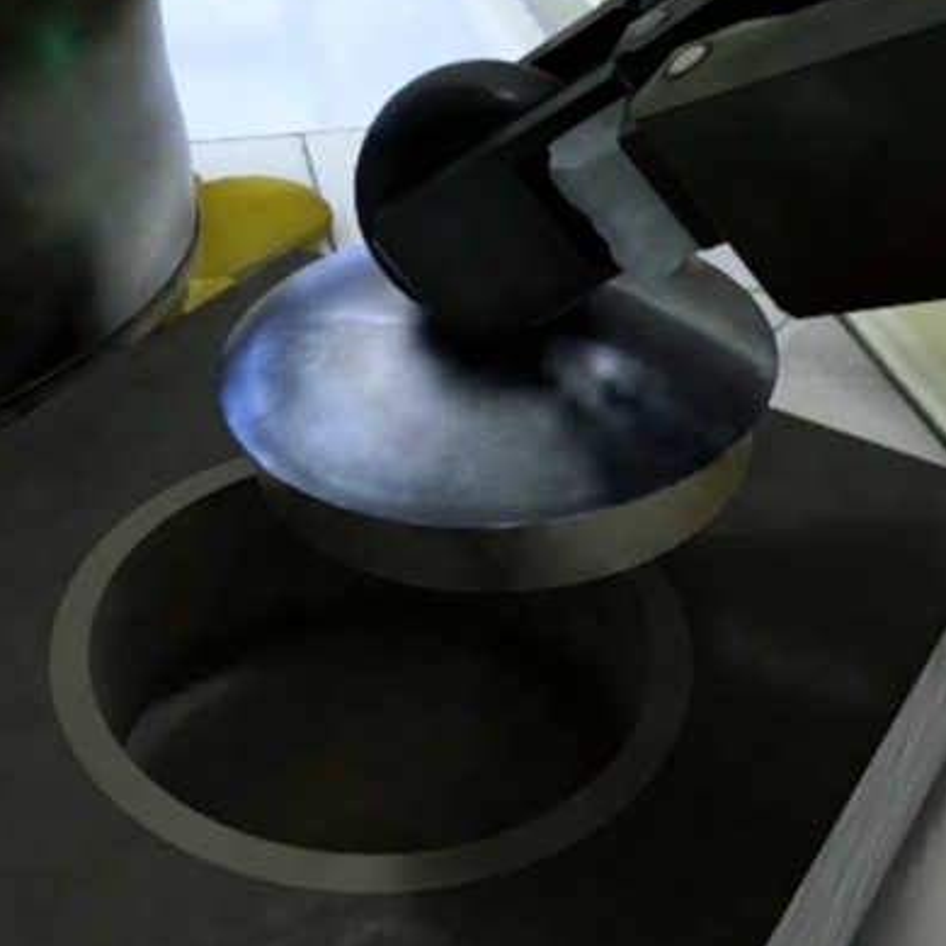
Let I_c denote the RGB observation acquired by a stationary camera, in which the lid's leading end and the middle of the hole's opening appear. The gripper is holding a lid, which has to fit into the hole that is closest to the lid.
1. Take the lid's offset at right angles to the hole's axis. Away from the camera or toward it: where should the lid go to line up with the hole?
Toward it

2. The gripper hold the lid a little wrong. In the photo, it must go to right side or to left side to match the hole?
Left side

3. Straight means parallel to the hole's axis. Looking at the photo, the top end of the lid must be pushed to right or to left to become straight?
right

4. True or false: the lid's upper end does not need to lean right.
false
